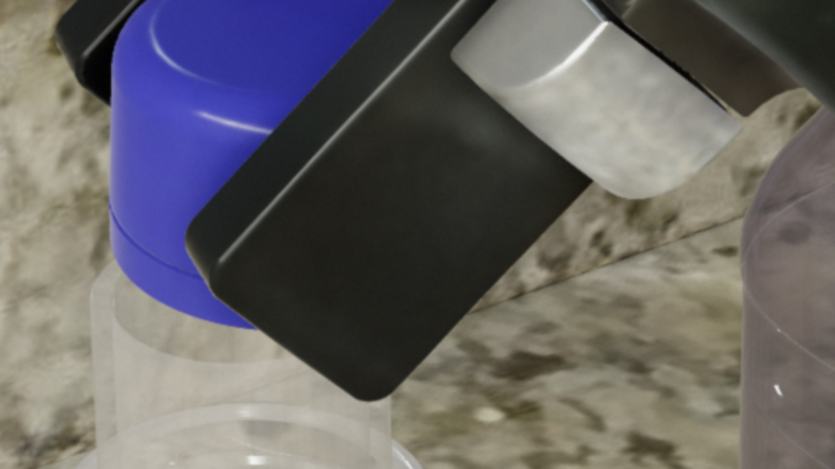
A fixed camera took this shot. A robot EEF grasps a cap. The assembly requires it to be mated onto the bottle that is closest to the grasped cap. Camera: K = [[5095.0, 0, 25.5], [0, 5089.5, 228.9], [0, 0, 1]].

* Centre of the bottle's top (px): [238, 296]
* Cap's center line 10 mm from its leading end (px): [290, 132]
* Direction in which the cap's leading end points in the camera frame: [0.03, 0.85, 0.52]
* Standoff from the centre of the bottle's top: 8.5 mm
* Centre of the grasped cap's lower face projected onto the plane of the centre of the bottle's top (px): [293, 324]
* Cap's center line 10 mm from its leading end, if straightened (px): [288, 130]
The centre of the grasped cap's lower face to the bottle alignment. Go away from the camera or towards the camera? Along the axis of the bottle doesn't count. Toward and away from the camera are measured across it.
Away
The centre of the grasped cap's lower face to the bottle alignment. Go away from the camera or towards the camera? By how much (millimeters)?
4.9 mm away
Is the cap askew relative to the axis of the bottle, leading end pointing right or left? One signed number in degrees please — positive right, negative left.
-1
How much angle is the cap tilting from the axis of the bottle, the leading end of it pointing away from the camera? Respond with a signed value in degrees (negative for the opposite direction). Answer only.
2
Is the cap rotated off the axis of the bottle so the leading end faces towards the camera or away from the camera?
Away
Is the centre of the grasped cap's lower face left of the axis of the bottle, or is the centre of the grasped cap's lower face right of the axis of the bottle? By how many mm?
4.5 mm right
